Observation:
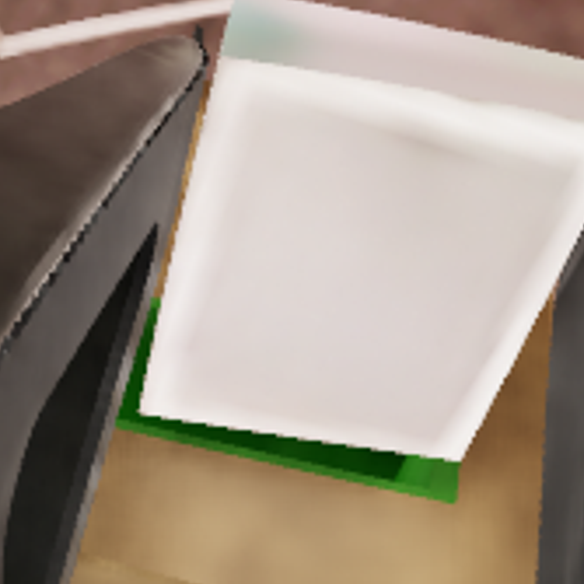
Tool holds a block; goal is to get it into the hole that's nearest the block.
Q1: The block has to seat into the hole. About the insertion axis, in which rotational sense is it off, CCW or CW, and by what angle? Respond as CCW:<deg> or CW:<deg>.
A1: CCW:6

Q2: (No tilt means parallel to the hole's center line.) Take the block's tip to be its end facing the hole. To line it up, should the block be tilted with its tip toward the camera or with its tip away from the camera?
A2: Tilt it 4° with its tip away from the camera.

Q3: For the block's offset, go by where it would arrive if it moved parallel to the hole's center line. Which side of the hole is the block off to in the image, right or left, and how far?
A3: Right, 3.3 mm
